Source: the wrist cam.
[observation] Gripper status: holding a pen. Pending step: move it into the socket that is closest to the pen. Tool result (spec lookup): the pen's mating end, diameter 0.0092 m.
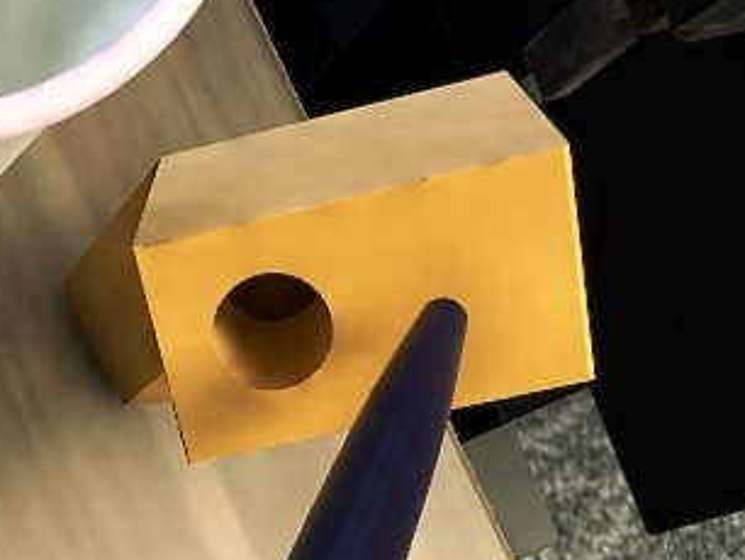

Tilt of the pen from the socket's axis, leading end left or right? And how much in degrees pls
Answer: 20° right

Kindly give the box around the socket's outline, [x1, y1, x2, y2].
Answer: [212, 272, 333, 390]

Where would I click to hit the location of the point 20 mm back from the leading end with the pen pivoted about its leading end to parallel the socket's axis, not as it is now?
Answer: (465, 384)

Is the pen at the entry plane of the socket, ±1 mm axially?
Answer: No

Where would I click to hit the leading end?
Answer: (444, 318)

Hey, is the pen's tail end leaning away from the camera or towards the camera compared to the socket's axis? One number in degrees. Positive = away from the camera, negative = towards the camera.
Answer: +13

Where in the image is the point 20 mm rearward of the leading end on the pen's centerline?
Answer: (399, 431)

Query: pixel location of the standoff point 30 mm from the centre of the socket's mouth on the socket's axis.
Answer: (271, 432)

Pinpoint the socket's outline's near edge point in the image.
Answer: (261, 273)

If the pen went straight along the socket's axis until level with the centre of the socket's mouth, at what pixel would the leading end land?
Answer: (437, 298)

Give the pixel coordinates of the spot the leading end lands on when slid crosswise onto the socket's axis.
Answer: (272, 354)

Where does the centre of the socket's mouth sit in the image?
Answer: (272, 332)
